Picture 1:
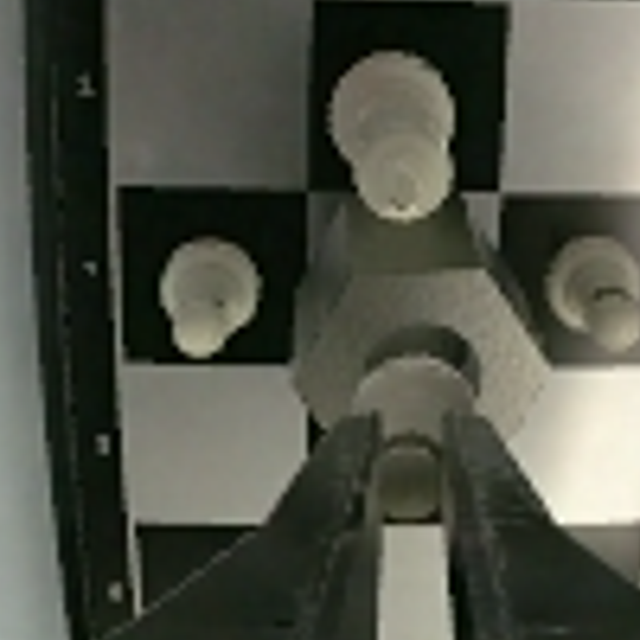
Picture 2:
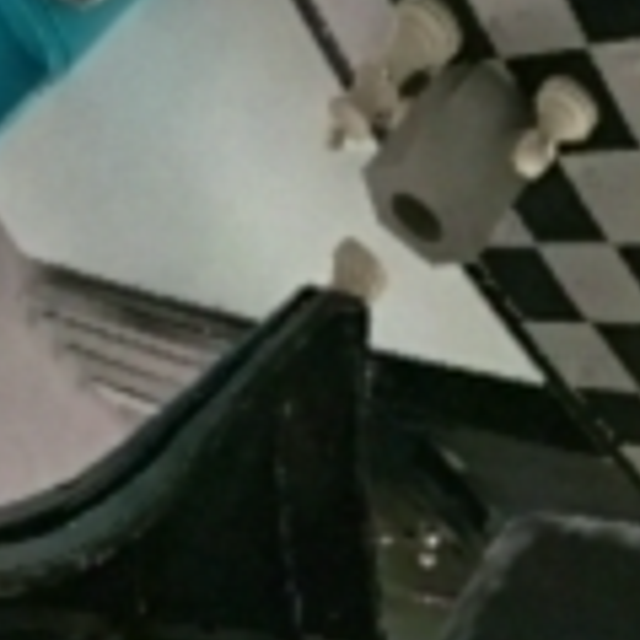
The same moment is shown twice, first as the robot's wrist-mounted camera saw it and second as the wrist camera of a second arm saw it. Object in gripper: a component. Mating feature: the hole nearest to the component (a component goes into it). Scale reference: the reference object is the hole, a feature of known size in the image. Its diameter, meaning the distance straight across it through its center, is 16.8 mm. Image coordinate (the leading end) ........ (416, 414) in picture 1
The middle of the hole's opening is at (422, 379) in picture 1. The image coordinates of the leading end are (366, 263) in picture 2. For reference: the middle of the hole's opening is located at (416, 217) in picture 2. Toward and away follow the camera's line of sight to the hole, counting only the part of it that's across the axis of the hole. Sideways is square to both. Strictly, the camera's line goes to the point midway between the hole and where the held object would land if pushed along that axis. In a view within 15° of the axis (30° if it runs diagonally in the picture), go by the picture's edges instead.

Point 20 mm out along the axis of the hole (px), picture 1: (433, 444)
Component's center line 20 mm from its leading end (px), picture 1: (407, 482)
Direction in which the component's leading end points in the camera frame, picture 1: [0.00, -0.17, 0.98]
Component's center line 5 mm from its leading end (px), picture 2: (353, 277)
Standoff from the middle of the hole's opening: 0.0181 m
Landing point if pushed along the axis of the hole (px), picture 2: (404, 207)
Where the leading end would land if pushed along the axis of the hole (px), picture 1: (407, 357)
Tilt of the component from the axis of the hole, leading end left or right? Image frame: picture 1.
Right
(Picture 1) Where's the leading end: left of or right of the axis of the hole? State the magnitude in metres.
Left, 0.0015 m
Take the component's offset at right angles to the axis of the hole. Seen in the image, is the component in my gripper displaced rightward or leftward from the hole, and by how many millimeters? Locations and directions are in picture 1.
Leftward, 1.5 mm
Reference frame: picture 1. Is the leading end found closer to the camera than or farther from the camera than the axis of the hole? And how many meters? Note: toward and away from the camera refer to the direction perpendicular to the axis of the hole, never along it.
Closer, 0.0036 m
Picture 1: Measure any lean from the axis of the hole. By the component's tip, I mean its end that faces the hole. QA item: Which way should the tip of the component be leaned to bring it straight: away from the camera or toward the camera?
The tip should be leaned 5° toward the camera.
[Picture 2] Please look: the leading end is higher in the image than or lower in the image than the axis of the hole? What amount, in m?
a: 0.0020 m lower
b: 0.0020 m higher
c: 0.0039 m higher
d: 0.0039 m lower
c
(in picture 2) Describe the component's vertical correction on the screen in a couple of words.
Move it down
